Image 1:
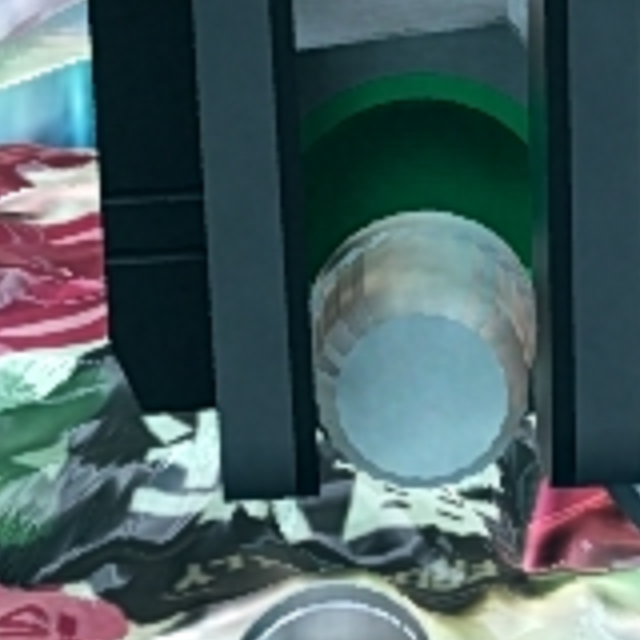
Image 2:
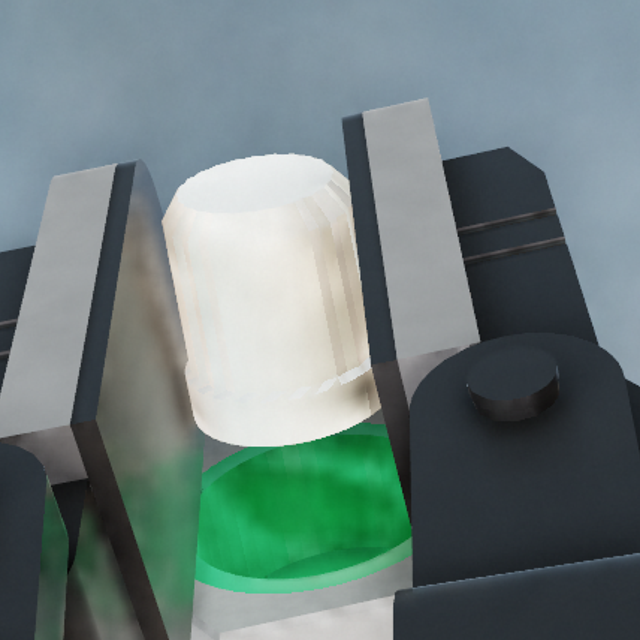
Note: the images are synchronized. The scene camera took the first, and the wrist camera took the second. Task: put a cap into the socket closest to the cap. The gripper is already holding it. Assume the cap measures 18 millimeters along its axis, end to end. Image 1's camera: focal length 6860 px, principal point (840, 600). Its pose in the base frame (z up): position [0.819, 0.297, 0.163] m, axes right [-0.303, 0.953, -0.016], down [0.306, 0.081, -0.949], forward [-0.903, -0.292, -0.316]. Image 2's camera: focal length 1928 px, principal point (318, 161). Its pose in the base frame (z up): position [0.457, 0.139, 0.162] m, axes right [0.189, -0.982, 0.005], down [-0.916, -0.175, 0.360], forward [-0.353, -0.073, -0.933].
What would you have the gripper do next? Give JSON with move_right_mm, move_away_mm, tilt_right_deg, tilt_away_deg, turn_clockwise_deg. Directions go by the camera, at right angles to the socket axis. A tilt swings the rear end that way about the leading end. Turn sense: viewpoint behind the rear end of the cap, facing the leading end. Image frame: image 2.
{"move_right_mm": -0.3, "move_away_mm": -4.2, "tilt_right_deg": -1, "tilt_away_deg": -1, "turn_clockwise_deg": 0}
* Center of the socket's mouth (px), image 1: (416, 233)
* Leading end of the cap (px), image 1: (421, 318)
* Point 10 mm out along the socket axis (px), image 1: (417, 271)
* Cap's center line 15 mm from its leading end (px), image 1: (420, 384)
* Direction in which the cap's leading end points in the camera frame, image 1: [-0.05, -0.34, 0.94]
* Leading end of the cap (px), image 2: (296, 395)
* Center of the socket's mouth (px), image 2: (315, 502)
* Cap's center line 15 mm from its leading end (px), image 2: (262, 215)
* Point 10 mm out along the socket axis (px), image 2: (291, 387)
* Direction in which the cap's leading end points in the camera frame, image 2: [0.17, 0.93, 0.34]
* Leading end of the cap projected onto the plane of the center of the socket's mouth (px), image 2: (313, 474)
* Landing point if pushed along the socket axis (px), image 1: (421, 290)

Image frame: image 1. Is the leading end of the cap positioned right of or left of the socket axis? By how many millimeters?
0 mm

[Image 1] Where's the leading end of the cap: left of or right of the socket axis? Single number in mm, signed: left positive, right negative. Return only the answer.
0
